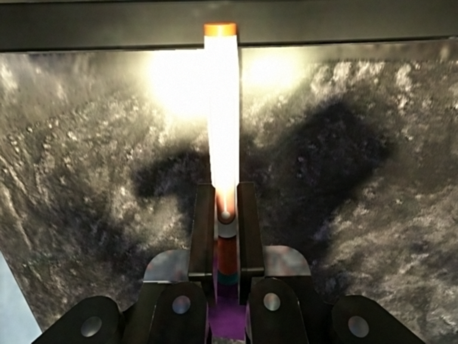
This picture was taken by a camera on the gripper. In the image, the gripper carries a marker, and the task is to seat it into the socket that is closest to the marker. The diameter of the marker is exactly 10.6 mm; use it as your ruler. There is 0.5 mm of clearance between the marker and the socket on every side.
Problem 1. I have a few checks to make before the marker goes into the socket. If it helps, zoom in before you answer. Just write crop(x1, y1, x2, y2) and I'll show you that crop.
crop(190, 180, 300, 290)
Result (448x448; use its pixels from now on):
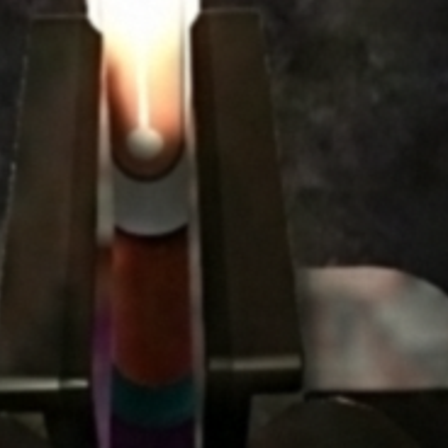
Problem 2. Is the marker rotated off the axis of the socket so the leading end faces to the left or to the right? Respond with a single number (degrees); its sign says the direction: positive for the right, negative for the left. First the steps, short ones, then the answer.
Leading end at [155, 348]
30 mm back along its center line: [148, 153]
If it were straight, that would be at [204, 167]
The difference has a component of 58.1 px to the left
At about 10.26 px/mm, that's 58.1 / 10.26 = 5.7 mm
Its tail end leans asin(5.7 / 30) = 11° that way, so its leading end points to the right
Answer: 11
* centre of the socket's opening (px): [150, 372]
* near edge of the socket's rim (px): [138, 418]
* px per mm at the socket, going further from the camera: 7.8
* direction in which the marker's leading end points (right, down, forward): [0.02, 0.84, 0.54]
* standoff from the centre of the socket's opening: 2.0 mm
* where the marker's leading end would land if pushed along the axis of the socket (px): [152, 359]
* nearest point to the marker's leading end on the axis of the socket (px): [153, 362]
